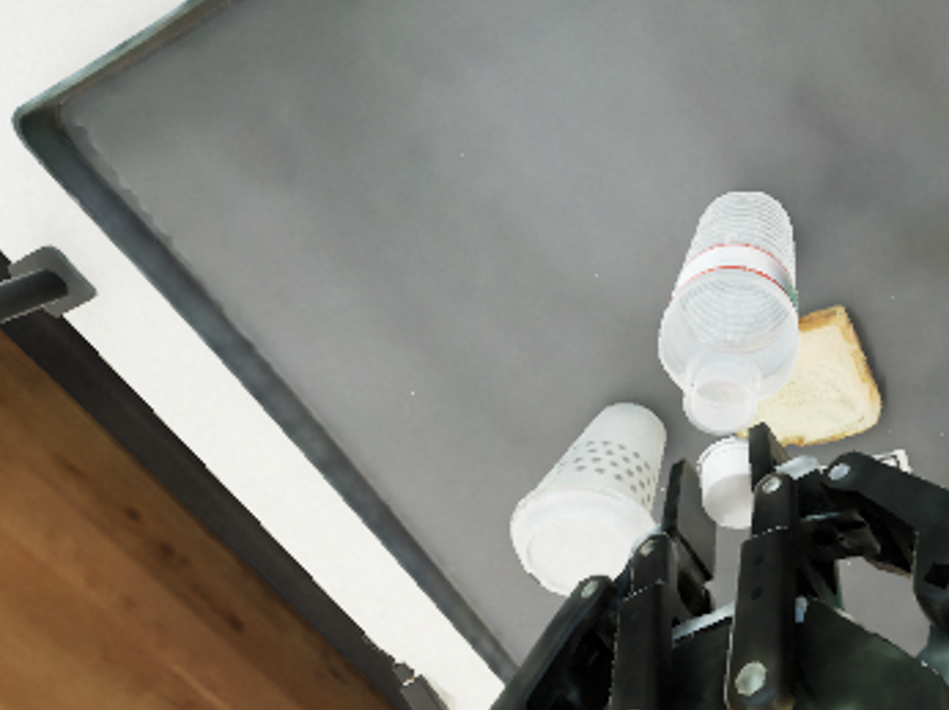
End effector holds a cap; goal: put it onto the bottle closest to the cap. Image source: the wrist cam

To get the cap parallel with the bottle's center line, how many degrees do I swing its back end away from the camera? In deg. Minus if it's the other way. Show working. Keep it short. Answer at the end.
Leading end at x=736, y=467
10 mm back along its center line: x=739, y=487
If it were straight, that would be at x=735, y=487
The difference has a component of 0.3 px away from the camera
At about 2.27 px/mm, that's 0.3 / 2.27 = 0.1 mm
Its back end leans asin(0.1 / 10) = 1° that way, so its leading end points towards the camera
Answer: -1

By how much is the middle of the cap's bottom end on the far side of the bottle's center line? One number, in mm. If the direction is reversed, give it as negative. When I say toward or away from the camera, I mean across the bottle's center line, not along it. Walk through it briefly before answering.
Leading end at x=736, y=467, bottle at x=720, y=406
Gap along the axis ≈ 14.3 mm
Pushed straight on, it lands at x=738, y=441
Its miss has a component of 32.1 px away from the camera
Scale that way ≈ 2.22 px/mm
Offset = 32.1 / 2.22 = 14.5 mm
Answer: 14.5

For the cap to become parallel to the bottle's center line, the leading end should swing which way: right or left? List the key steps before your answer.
Leading end at x=736, y=467
10 mm back along its center line: x=739, y=487
If it were straight, that would be at x=735, y=487
The difference has a component of 4.4 px right
At about 3.01 px/mm, that's 4.4 / 3.01 = 1.5 mm
Its back end leans asin(1.5 / 10) = 9° that way, so its leading end points left
Answer: Right

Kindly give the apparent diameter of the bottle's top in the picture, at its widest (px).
61

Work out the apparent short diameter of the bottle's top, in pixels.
50

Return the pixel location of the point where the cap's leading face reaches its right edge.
x=775, y=467

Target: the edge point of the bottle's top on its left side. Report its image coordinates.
x=690, y=403

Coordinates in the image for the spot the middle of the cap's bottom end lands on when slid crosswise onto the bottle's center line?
x=717, y=431
